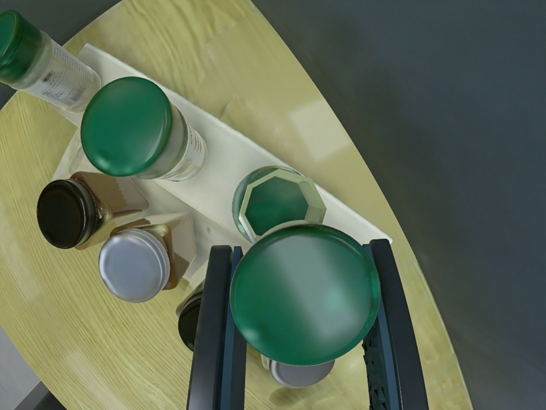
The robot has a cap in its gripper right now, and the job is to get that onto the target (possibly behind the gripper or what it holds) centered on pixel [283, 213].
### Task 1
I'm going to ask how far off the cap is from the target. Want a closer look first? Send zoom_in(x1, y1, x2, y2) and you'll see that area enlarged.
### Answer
zoom_in(130, 140, 400, 410)
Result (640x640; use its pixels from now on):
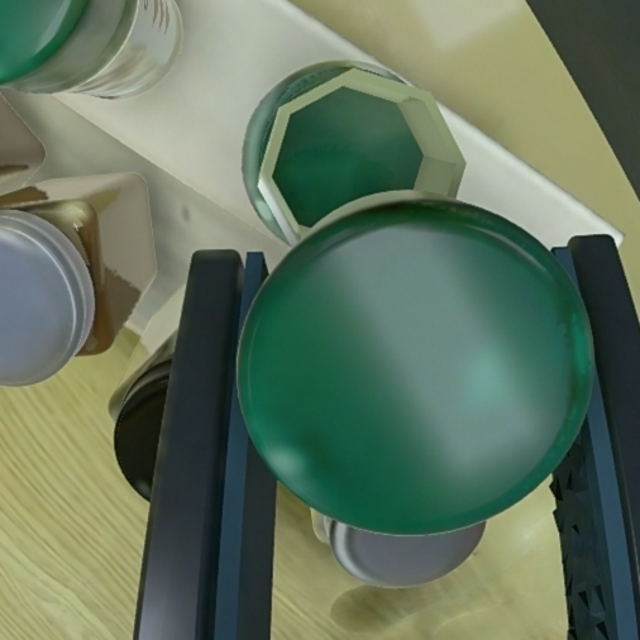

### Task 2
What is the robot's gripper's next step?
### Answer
Swing the cap's rear end 8° right and 3° down in the image, pivoting on its leading end. Shift the cap 4 mm left and 18 mm up in the image. Then guide it straight on.
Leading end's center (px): (405, 325)
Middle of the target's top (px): (364, 175)
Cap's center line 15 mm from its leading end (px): (414, 361)
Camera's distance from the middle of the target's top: 9.1 cm
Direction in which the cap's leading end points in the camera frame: [0.04, 0.00, 1.00]

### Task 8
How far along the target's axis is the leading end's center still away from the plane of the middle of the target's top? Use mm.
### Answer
Unclear from nearly end-on: probably 2 to 13 mm. A side view would settle it.
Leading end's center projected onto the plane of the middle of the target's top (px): (391, 303)
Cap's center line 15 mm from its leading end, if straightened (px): (433, 368)
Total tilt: 9°
